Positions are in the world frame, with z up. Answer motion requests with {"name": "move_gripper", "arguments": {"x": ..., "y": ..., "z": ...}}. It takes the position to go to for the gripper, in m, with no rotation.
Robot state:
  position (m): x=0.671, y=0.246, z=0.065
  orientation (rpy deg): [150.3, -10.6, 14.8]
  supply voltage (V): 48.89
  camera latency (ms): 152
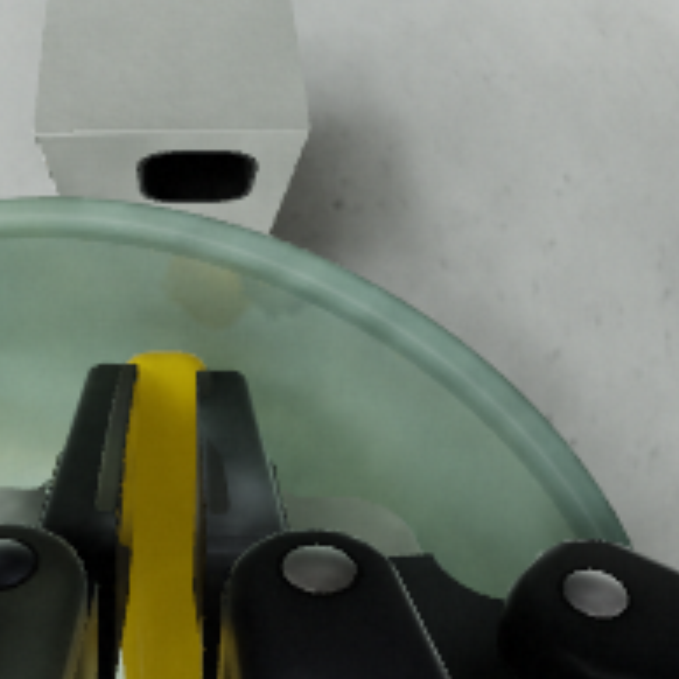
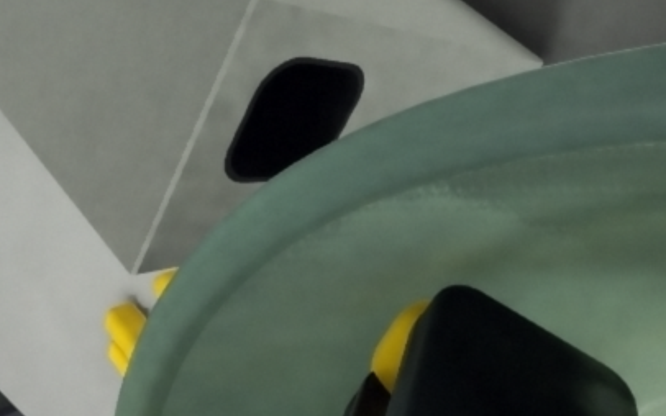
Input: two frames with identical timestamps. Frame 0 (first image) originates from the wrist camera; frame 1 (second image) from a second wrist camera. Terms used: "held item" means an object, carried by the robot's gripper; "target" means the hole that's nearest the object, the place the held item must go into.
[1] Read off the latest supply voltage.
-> 48.89 V
